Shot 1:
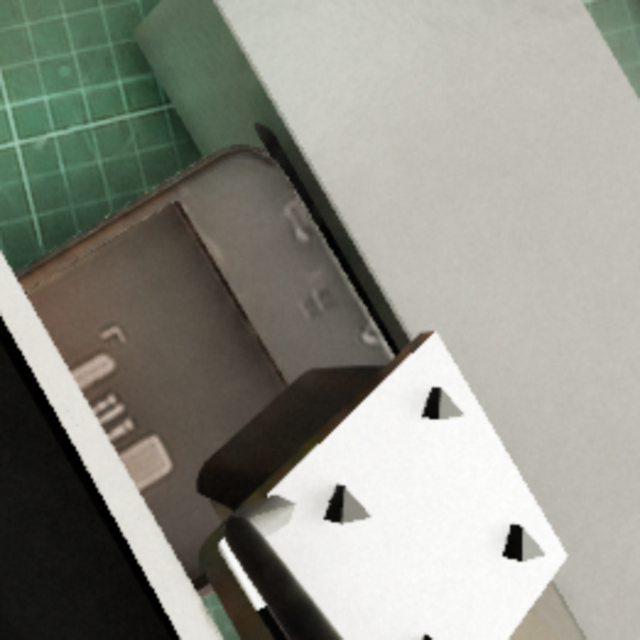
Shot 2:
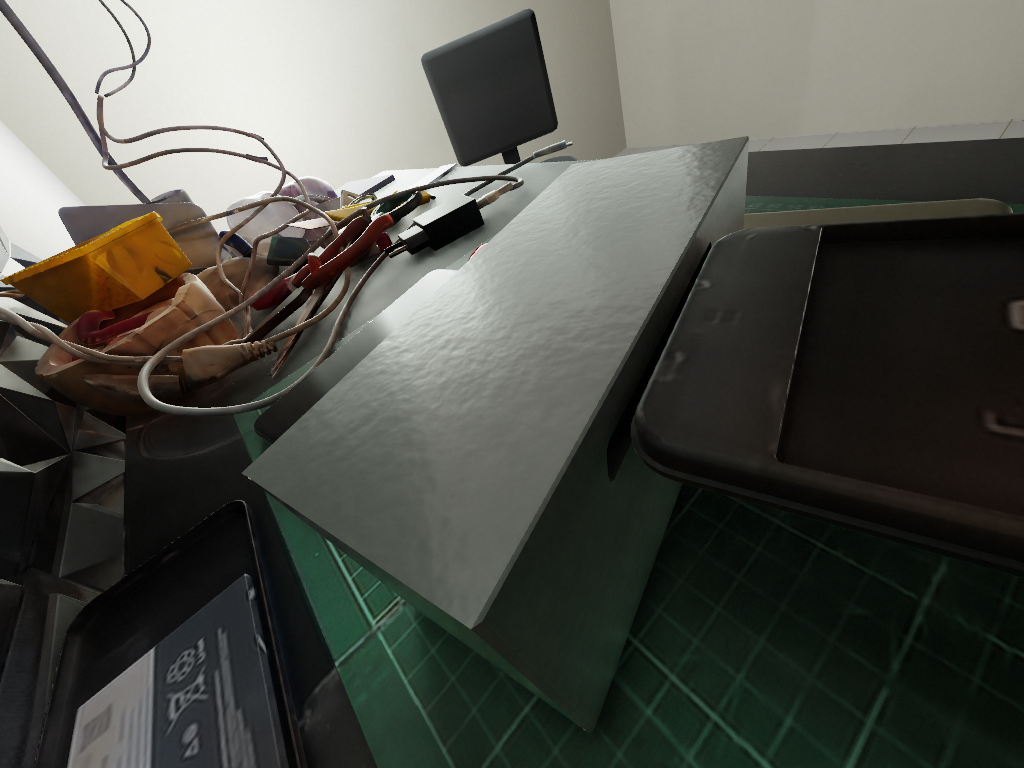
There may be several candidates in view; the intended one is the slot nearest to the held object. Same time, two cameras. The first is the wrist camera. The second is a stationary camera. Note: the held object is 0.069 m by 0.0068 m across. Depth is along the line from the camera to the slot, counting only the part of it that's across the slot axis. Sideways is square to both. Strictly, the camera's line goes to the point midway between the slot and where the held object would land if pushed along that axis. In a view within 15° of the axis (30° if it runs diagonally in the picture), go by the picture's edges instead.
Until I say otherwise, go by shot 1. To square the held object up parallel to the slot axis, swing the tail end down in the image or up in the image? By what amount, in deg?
Up, 1°
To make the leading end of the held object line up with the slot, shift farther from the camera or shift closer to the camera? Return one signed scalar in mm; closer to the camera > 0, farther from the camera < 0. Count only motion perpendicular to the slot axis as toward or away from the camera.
-5.2
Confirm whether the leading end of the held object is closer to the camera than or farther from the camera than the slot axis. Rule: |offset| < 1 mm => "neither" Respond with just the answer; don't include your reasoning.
Closer
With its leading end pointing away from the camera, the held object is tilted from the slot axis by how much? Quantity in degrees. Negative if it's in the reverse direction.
0
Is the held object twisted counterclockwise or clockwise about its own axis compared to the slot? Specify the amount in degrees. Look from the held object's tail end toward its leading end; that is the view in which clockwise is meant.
Counterclockwise, 1°
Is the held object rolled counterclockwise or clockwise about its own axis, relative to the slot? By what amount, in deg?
Counterclockwise, 1°
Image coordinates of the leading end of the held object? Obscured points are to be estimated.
(352, 282)
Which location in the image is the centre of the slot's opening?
(350, 281)
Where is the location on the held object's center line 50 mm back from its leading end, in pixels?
(127, 423)
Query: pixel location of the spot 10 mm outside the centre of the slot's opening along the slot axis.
(307, 307)
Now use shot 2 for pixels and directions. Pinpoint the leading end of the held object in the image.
(674, 324)
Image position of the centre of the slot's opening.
(670, 339)
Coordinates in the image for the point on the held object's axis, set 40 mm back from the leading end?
(952, 343)
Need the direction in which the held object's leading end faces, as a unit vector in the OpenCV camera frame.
[-0.81, -0.15, 0.57]
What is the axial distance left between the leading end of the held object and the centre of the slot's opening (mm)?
1.4 mm
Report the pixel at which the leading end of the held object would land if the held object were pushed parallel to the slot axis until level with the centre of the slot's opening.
(667, 324)
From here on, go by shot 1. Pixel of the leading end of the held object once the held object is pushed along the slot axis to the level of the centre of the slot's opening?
(358, 278)
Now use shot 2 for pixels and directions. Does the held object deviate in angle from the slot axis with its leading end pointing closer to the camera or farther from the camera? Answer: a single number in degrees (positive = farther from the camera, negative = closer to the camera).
0
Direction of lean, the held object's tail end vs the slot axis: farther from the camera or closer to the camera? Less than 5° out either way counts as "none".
none
